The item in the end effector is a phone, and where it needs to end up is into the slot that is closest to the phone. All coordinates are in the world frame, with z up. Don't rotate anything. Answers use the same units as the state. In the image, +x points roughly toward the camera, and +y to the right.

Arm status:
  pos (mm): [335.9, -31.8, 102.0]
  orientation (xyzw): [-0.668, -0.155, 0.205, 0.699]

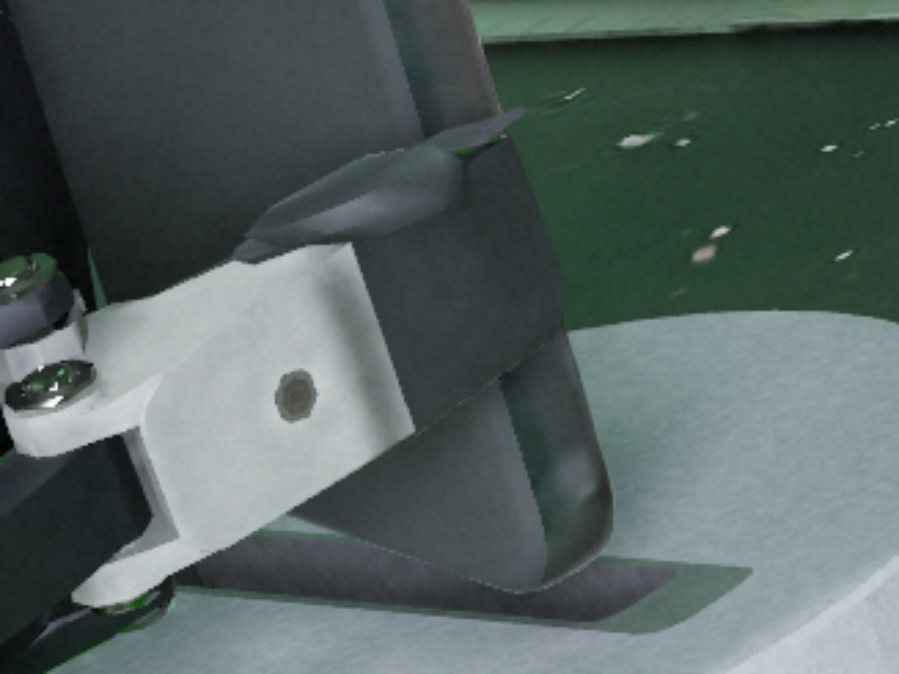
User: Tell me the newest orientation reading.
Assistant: [-0.668, -0.155, 0.205, 0.699]
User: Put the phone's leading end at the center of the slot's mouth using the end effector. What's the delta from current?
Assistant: [-4.0, -2.4, -6.0]
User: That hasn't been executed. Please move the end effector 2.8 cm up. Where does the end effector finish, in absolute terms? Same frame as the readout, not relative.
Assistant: [335.9, -31.8, 130.0]
